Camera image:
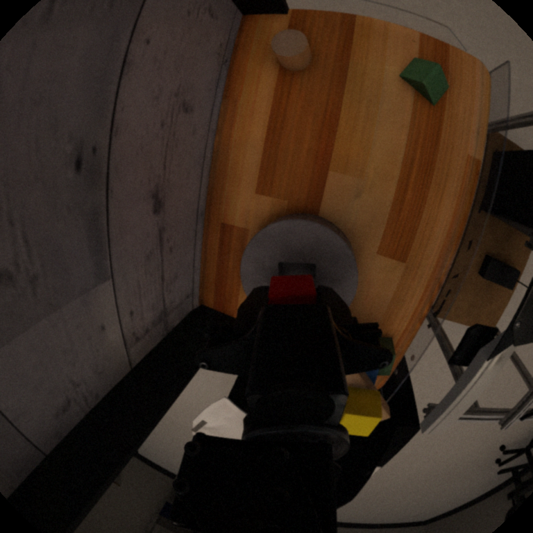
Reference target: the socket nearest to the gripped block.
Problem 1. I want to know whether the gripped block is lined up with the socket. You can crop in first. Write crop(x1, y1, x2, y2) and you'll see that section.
crop(250, 240, 350, 340)
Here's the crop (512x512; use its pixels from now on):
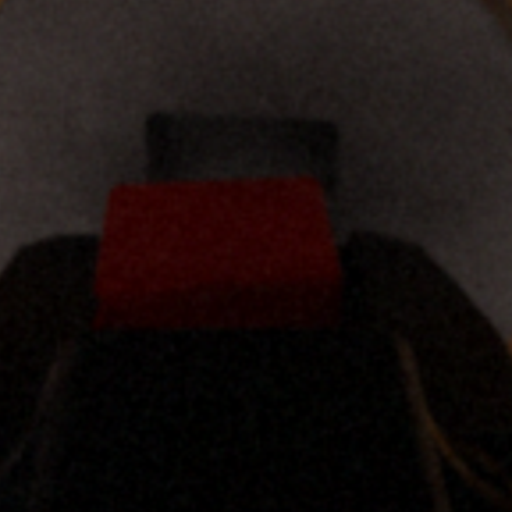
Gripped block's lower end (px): (218, 267)
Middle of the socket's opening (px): (241, 203)
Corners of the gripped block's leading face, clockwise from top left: (108, 181), (319, 171), (320, 347), (125, 355)
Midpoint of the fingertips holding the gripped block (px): (220, 300)
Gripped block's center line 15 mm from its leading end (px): (219, 323)
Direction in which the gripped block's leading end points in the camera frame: [0.09, -0.40, 0.91]
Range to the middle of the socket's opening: 19.8 cm
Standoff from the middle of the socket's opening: 22 mm
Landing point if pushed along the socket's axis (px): (242, 206)
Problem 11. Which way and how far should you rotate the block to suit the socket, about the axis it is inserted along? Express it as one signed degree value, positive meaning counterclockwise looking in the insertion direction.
-2°
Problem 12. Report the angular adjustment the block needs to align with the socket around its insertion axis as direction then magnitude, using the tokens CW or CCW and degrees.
CW 2
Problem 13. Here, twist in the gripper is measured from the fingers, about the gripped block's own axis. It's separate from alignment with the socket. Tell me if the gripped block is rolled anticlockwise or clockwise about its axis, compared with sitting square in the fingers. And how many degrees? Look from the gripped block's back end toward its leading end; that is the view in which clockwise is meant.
Anticlockwise, 3°
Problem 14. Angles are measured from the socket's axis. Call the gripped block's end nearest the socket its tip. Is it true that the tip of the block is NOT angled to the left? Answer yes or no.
no
